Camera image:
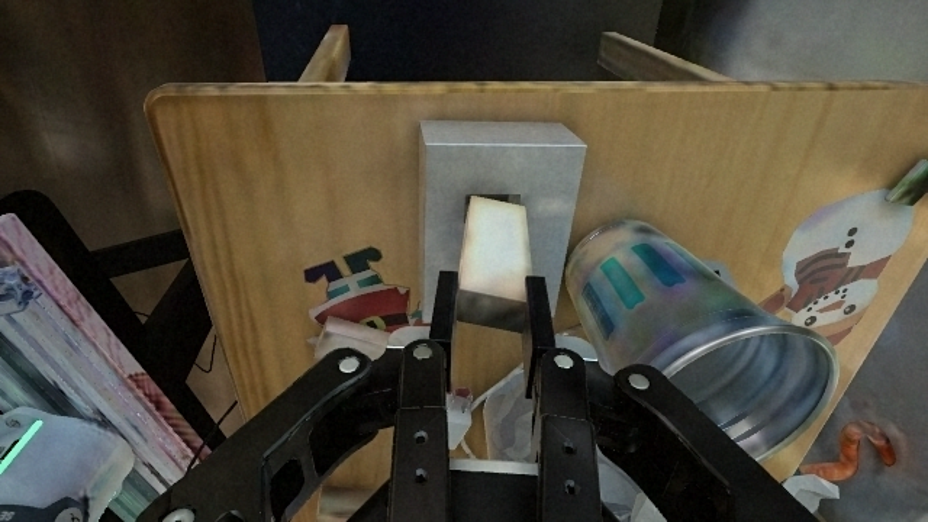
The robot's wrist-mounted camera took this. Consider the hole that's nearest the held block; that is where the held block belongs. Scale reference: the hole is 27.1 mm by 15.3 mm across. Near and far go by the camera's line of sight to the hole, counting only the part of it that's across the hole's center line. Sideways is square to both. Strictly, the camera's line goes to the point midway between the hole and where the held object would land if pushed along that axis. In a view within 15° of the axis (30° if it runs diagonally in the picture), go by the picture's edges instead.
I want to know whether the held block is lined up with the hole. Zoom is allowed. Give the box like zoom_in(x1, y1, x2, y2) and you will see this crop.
zoom_in(420, 170, 640, 390)
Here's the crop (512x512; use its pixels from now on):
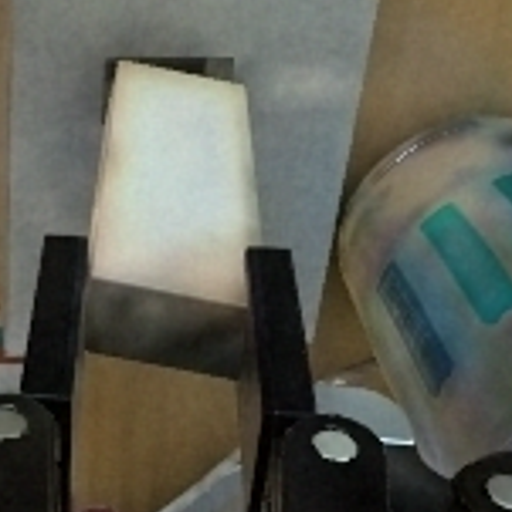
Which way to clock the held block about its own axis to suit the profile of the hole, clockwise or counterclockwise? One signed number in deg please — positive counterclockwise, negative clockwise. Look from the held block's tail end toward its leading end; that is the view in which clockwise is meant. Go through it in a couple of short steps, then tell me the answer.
Across its leading end, its midline runs from (111, 89) to (237, 115)
Matched to the hole, that would run from (110, 97) to (238, 107)
So it's rolled about 8° clockwise
=> 8
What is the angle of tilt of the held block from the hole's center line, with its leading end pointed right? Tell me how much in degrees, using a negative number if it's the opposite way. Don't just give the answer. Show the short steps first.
Leading end at (174, 102)
50 mm back along its center line: (172, 236)
If it were straight, that would be at (235, 231)
The difference has a component of 59.3 px left
At about 6.05 px/mm, that's 59.3 / 6.05 = 9.8 mm
Its tail end leans asin(9.8 / 50) = 11° that way, so its leading end points right
=> 11
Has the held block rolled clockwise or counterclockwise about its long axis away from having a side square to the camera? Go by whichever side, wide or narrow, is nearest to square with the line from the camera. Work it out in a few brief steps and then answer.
Across its leading end, its midline runs from (111, 89) to (237, 115)
Square to the camera, that would run from (110, 101) to (239, 103)
So it's rolled about 12° clockwise
=> clockwise
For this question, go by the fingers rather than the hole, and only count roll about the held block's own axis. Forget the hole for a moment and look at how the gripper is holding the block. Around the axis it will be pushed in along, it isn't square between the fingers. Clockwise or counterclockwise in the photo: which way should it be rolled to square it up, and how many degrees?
counterclockwise, 9 degrees
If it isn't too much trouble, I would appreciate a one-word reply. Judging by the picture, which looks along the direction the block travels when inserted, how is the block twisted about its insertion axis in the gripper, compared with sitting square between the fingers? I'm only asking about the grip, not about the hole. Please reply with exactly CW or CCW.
CW
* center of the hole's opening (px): (167, 91)
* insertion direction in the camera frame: [-0.14, -0.51, 0.85]
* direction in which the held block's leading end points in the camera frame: [0.07, -0.53, 0.85]
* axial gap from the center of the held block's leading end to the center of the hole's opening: 5.5 mm
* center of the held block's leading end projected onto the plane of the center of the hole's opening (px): (169, 91)
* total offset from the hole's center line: 0.5 mm
